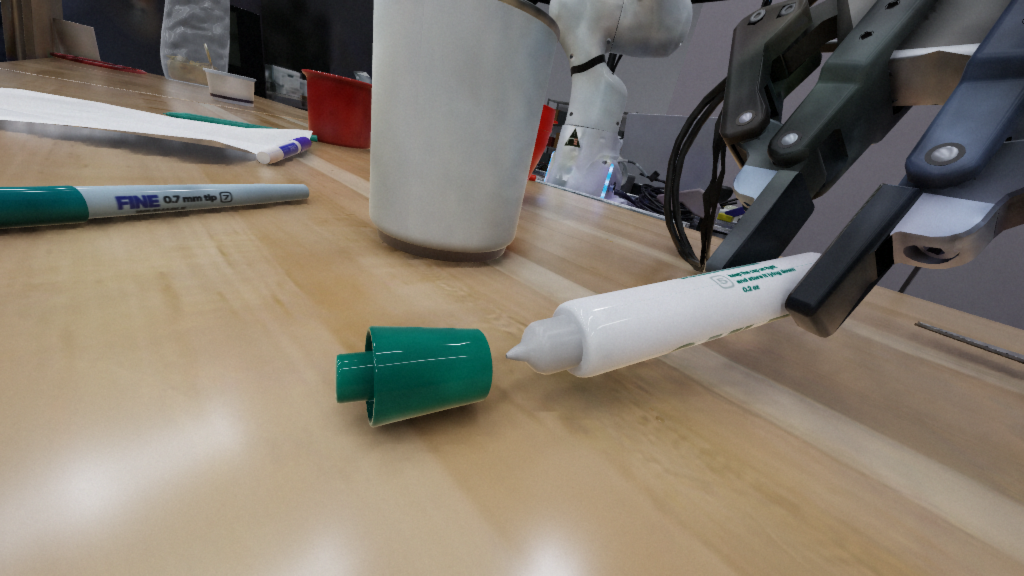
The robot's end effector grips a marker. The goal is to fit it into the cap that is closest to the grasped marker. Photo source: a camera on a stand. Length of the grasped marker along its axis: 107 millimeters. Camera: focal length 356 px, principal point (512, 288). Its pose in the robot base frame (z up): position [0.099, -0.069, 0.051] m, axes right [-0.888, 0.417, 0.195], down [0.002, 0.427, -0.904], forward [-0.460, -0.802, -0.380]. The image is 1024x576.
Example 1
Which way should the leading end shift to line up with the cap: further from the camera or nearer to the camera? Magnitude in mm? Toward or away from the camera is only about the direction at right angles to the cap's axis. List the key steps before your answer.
Leading end at (506, 356), cap at (478, 363)
Gap along the axis ≈ 4.5 mm
Pushed straight in, it lands at (486, 358)
Its miss has a component of 8.4 px nearer to the camera
Scale that way ≈ 1.83 px/mm
Offset = 8.4 / 1.83 = 4.6 mm
Final answer: Further, 4.6 mm
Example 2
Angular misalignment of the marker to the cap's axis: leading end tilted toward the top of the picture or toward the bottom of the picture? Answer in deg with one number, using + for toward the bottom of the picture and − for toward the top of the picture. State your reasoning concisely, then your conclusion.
Leading end at (506, 356)
50 mm back along its center line: (682, 312)
If it were straight, that would be at (670, 340)
The difference has a component of 25.8 px toward the top of the picture
At about 3.8 px/mm, that's 25.8 / 3.8 = 6.8 mm
Its rear end leans asin(6.8 / 50) = 8° that way, so its leading end points toward the bottom of the picture
Final answer: 8
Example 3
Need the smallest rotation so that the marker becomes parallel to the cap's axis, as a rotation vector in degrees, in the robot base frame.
[0, -10, 1]
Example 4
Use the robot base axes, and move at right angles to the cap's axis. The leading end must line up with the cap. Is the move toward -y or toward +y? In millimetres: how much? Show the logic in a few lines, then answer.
Move toward the bottom of the picture ≈ 1.0 mm, along [0.00, 0.61, -0.79]
Move further from the camera ≈ 4.6 mm, along [0.00, -0.79, -0.61]
y: 1.0 × 0.61 + 4.6 × -0.79 = -3.0 mm
Final answer: -y, 3.0 mm
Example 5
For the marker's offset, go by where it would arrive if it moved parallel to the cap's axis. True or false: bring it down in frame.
True
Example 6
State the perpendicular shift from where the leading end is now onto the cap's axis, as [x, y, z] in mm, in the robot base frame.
[0.0, -3.0, -3.6]
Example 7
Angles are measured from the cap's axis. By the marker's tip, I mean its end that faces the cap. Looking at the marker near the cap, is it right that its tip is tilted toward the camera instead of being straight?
No
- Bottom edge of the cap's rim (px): (481, 397)
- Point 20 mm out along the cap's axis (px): (556, 355)
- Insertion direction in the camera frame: [-0.89, 0.00, -0.46]
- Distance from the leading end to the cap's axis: 4.7 mm
